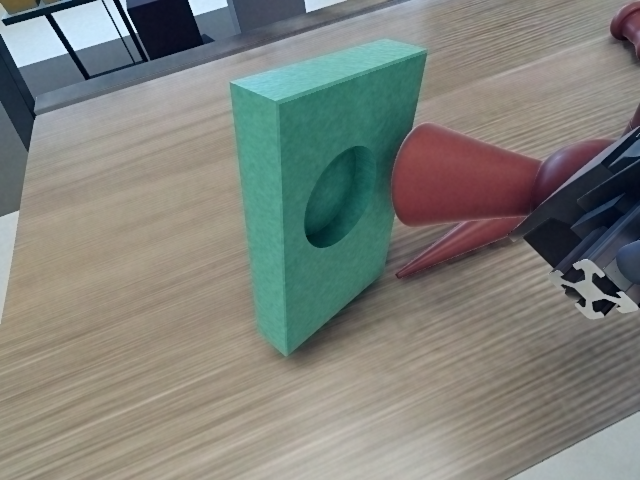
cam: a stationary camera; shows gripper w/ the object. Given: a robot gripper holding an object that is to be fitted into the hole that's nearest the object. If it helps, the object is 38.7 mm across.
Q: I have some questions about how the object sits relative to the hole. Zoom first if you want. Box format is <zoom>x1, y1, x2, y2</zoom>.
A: <zoom>200, 0, 590, 390</zoom>
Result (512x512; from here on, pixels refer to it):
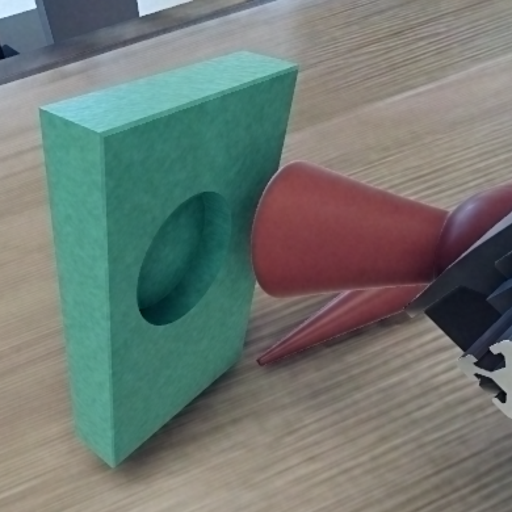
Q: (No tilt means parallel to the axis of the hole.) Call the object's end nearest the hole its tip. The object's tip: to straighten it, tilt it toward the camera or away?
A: Toward, by 9°.
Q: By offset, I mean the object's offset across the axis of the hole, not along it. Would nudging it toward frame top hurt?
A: Yes
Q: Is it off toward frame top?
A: Yes
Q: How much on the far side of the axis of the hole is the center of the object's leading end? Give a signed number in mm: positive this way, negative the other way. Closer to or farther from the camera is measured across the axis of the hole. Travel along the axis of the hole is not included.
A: 17.7
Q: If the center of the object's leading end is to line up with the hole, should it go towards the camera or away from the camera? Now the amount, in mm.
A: 17.7 mm towards
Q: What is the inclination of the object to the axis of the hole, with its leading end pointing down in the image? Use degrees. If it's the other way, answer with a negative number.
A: 13
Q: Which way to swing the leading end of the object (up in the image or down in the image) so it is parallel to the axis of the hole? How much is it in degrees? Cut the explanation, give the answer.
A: 13° up
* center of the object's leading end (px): (285, 230)
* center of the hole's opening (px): (187, 261)
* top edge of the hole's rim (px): (220, 194)
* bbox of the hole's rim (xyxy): [136, 191, 231, 325]
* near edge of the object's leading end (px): (251, 212)
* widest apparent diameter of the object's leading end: 137 px
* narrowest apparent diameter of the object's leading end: 67 px
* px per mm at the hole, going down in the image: 3.6
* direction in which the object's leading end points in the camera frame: [-0.73, -0.23, 0.65]
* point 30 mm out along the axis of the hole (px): (280, 311)
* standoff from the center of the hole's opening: 14.3 mm
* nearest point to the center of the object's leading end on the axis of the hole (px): (229, 283)
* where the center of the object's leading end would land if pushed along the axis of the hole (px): (244, 212)
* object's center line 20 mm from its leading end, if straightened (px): (350, 259)
